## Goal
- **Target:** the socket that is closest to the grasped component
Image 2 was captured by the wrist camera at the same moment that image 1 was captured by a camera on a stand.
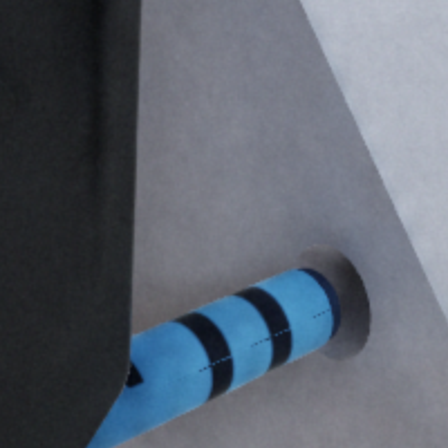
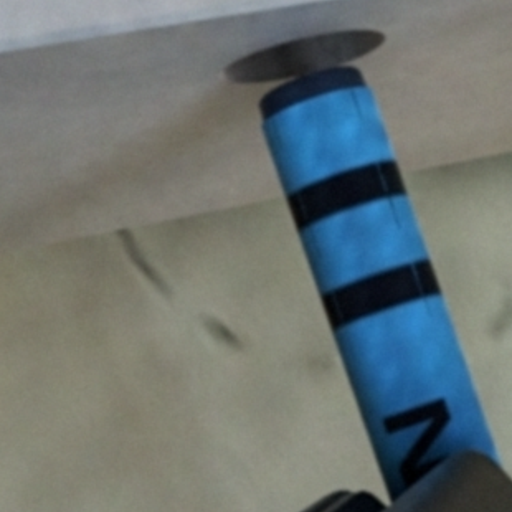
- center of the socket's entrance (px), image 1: [329, 302]
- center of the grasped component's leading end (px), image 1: [316, 303]
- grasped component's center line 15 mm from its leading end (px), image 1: [193, 358]
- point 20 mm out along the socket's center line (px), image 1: [154, 362]
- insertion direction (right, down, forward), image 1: [0.65, -0.17, 0.74]
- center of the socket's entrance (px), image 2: [303, 57]
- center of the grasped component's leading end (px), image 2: [307, 83]
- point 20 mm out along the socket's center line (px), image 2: [374, 343]
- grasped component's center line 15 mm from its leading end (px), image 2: [380, 293]
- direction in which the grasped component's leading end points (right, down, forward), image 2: [-0.33, -0.94, 0.01]
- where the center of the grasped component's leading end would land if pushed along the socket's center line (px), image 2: [301, 56]
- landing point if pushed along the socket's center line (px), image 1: [331, 298]
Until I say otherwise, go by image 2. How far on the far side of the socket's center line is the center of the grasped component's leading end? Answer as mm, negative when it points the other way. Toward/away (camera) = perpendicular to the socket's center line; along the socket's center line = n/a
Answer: -0.6
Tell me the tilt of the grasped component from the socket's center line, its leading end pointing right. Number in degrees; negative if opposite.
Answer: -5
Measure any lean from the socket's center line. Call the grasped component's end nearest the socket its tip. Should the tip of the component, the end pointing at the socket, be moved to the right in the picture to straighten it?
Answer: Yes
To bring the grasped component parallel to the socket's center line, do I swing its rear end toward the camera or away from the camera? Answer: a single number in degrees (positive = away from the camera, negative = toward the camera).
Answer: 0
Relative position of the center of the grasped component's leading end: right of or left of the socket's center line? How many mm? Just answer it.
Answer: 0.1 mm left
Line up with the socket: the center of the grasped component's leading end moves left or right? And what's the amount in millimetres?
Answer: 0.1 mm right
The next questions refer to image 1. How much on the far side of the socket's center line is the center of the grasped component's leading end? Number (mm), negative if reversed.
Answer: -0.4
